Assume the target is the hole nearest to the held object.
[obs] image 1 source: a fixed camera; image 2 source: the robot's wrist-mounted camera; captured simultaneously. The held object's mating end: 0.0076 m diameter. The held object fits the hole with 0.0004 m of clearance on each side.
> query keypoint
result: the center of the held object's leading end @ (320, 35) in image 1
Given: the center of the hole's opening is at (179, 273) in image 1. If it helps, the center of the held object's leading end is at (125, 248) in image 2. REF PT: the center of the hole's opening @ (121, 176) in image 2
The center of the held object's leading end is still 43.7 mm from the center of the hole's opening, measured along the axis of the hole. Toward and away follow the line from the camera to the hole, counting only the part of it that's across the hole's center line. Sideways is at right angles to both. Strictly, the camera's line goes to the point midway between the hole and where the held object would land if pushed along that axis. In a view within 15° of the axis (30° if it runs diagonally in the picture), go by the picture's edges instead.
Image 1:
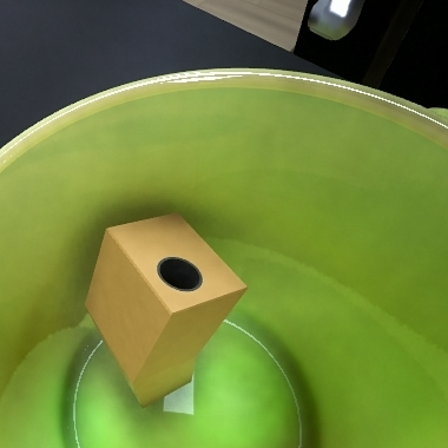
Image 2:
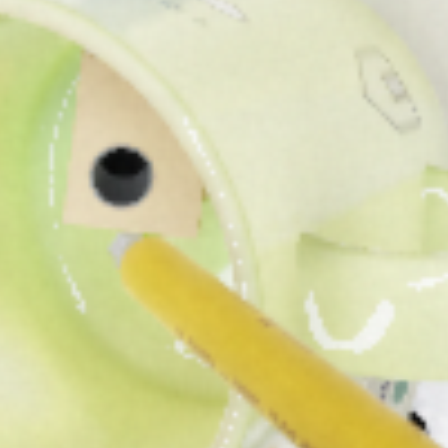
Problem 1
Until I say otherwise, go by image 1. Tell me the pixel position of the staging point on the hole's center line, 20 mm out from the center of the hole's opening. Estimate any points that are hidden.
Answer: (222, 193)
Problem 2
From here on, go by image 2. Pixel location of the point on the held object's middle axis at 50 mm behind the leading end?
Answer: (260, 359)
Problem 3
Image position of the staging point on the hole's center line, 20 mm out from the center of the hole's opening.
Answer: (119, 202)
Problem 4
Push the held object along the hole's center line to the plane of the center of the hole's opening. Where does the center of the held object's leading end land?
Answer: (129, 185)
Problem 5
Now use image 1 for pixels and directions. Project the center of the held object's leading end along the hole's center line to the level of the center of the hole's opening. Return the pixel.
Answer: (187, 275)
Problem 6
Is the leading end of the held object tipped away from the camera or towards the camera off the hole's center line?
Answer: towards
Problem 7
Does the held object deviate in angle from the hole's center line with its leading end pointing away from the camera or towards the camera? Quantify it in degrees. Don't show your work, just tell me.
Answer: towards, 14 deg
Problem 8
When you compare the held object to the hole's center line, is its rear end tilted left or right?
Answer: right
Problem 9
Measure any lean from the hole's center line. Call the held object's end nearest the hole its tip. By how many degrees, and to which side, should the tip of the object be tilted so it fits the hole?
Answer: 7° to the right
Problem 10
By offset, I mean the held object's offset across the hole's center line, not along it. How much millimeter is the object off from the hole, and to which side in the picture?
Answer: 1.6 mm to the right
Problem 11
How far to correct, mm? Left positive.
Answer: 1.6 mm
